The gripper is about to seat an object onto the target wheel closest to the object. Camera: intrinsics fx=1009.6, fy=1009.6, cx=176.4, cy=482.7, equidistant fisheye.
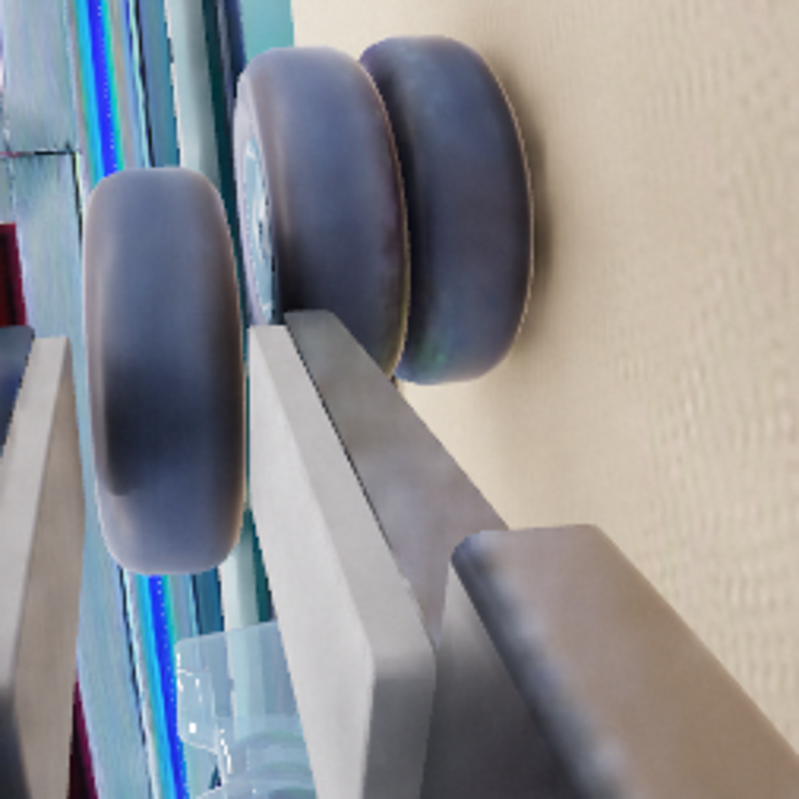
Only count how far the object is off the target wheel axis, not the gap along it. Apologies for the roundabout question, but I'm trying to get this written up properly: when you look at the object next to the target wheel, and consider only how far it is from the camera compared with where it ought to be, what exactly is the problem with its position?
It's too close to the camera
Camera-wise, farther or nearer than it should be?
Nearer
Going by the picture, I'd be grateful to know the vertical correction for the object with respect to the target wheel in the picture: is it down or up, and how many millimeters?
Up, 16 mm
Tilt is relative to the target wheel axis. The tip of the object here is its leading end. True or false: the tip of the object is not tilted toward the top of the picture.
True
